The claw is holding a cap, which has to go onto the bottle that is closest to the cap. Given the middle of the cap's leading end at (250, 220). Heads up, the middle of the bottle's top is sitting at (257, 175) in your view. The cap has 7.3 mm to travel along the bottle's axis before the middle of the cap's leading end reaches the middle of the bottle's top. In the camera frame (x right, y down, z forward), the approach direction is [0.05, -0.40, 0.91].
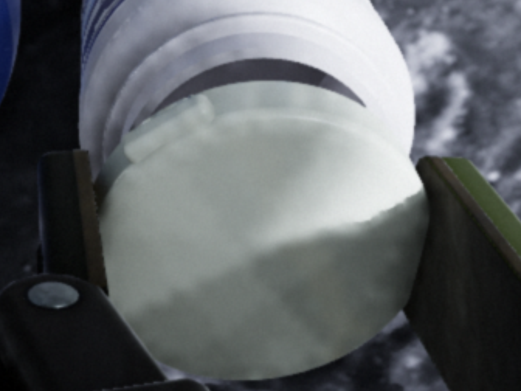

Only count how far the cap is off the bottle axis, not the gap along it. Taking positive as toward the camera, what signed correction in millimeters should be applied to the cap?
+2 mm
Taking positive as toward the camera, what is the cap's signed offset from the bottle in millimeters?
-2 mm
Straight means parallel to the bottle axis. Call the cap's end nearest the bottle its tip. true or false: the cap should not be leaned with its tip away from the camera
false
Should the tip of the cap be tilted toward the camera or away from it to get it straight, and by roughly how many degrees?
Away from the camera, 9.3°
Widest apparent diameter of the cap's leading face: 335 px
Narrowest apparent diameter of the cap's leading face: 260 px
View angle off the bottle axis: 27.7 deg
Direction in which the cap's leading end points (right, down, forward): [-0.01, -0.54, 0.84]
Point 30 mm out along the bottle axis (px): (289, 294)
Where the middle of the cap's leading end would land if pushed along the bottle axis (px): (243, 194)
